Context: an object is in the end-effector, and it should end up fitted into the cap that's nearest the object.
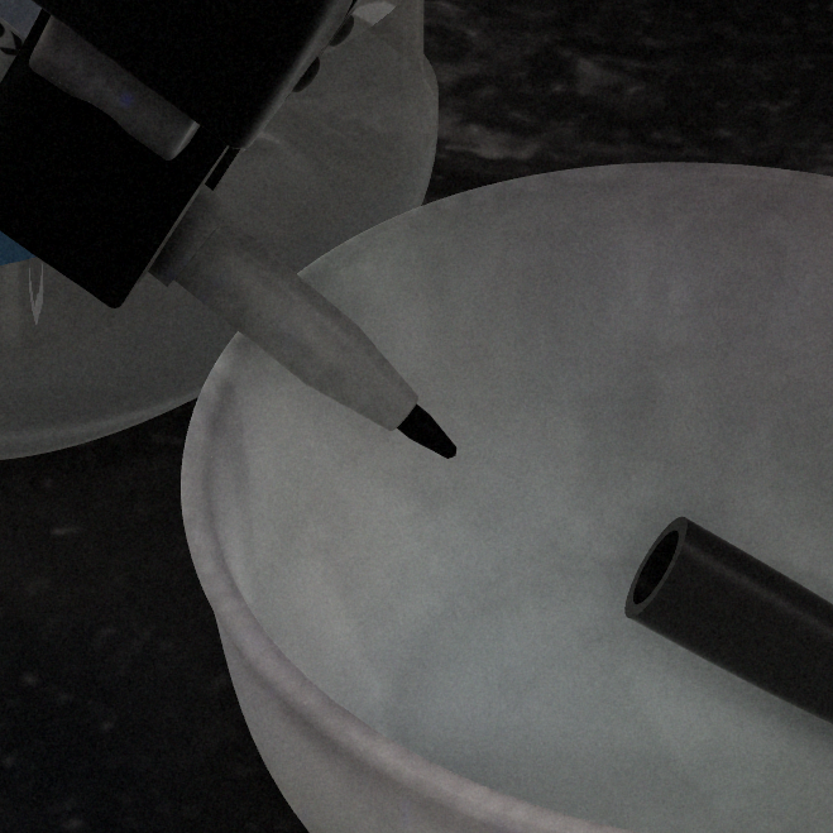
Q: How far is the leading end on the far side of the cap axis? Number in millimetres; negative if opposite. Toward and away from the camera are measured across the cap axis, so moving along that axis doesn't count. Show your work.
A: Leading end at (455, 455), cap at (655, 567)
Gap along the axis ≈ 26.8 mm
Pushed straight in, it lands at (667, 574)
Its miss has a component of 13.8 px toward the camera
Scale that way ≈ 2.36 px/mm
Offset = 13.8 / 2.36 = 5.8 mm
=> -5.8
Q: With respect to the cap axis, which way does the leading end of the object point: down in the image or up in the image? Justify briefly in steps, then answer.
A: Leading end at (455, 455)
30 mm back along its center line: (236, 277)
If it were straight, that would be at (209, 317)
The difference has a component of 48.6 px up in the image
At about 9.54 px/mm, that's 48.6 / 9.54 = 5.1 mm
Its tail end leans asin(5.1 / 30) = 10° that way, so its leading end points down in the image
=> down
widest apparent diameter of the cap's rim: 84 px
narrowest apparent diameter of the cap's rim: 22 px
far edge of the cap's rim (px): (646, 561)
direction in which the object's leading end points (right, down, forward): [0.77, 0.62, 0.17]
